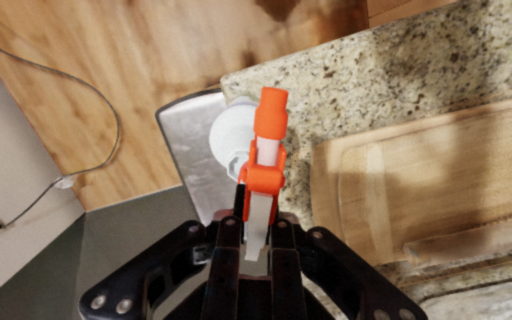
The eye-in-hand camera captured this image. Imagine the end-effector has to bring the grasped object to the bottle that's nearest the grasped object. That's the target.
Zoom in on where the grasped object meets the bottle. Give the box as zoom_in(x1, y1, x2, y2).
zoom_in(200, 140, 310, 250)
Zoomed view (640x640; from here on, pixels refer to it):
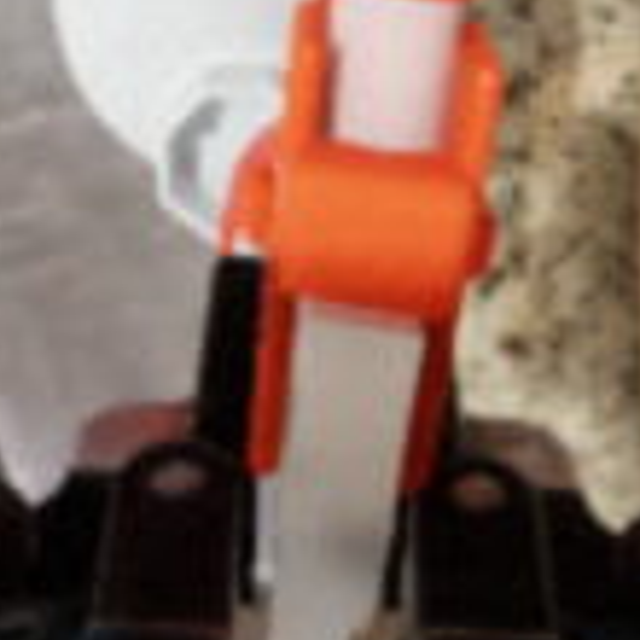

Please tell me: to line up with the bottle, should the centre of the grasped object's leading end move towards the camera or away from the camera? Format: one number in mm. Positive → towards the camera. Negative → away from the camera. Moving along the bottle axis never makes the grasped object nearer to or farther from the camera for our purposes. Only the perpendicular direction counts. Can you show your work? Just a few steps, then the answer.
Leading end at (337, 207), bottle at (242, 166)
Gap along the axis ≈ 8.0 mm
Pushed straight on, it lands at (336, 185)
Its miss has a component of 17.6 px away from the camera
Scale that way ≈ 6.04 px/mm
Offset = 17.6 / 6.04 = 2.9 mm
=> +2.9

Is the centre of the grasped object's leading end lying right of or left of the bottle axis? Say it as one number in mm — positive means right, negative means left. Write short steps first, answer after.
Leading end at (337, 207), bottle at (242, 166)
Gap along the axis ≈ 8.0 mm
Pushed straight on, it lands at (336, 185)
Its miss has a component of 94.5 px right
Scale that way ≈ 6.57 px/mm
Offset = 94.5 / 6.57 = 14.4 mm
=> +14.4

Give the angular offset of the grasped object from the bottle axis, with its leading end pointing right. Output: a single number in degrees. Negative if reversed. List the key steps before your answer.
Leading end at (337, 207)
50 mm back along its center line: (332, 388)
If it were straight, that would be at (348, 388)
The difference has a component of 16.4 px left
At about 8.72 px/mm, that's 16.4 / 8.72 = 1.9 mm
Its tail end leans asin(1.9 / 50) = 2° that way, so its leading end points right
=> +2
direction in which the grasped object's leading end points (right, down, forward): [0.02, -0.36, 0.93]
